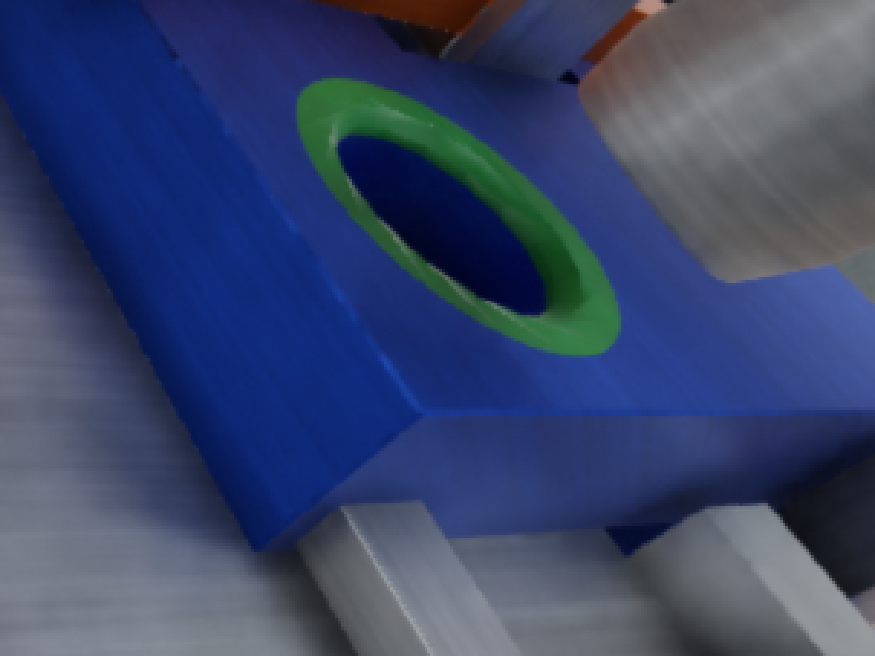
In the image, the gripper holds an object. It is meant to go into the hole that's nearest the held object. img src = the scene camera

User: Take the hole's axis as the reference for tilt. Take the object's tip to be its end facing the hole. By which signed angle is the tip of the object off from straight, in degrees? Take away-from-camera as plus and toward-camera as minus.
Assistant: -11°

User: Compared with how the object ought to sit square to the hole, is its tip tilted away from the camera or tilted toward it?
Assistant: Toward it

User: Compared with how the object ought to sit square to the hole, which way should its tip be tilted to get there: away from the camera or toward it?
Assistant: Away from the camera

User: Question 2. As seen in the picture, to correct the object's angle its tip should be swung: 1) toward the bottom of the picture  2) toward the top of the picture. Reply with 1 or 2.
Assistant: 1

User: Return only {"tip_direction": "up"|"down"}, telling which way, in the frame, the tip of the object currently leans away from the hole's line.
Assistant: {"tip_direction": "up"}

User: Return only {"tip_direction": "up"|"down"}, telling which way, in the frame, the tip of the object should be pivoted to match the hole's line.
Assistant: {"tip_direction": "down"}

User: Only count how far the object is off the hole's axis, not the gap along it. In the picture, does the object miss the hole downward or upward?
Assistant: It misses downward in the picture.

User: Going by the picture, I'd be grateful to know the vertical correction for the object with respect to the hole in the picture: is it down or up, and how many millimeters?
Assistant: Up, 6.9 mm

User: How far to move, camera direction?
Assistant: 8.4 mm away from the camera.

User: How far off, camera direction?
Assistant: 8.4 mm too close to the camera.
